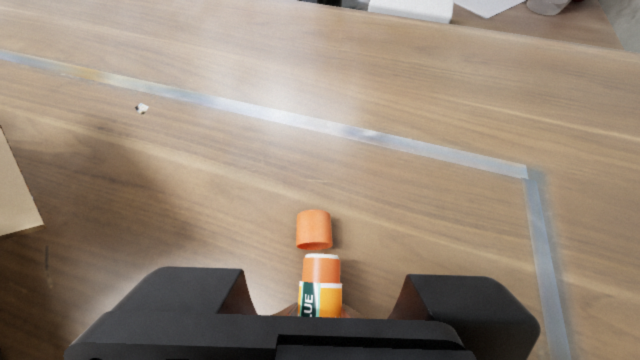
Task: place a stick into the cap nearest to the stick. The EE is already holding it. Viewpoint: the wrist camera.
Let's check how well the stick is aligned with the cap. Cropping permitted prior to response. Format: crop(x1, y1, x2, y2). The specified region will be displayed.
crop(250, 210, 370, 330)
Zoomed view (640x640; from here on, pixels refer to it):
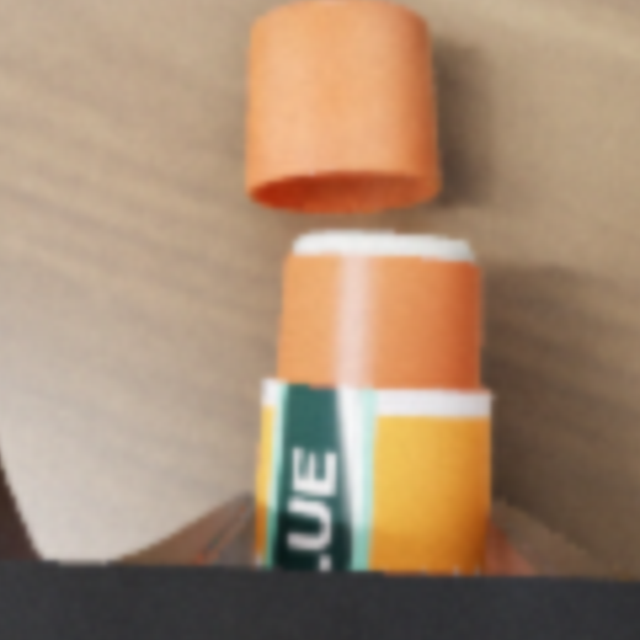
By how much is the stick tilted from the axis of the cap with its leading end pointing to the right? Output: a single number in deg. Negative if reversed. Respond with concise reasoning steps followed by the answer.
Leading end at (384, 240)
30 mm back along its center line: (372, 509)
If it were straight, that would be at (394, 511)
The difference has a component of 21.5 px to the left
At about 8.59 px/mm, that's 21.5 / 8.59 = 2.5 mm
Its back end leans asin(2.5 / 30) = 5° that way, so its leading end points to the right
Answer: 5
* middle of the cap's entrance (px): (343, 193)
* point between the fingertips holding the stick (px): (363, 528)
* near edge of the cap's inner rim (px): (341, 173)
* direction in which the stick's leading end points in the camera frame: [0.05, -0.92, 0.40]
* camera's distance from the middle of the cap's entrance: 17.4 cm
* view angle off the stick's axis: 85 degrees
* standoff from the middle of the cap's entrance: 9.0 mm
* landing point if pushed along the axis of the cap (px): (381, 169)
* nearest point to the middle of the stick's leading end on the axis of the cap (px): (345, 260)
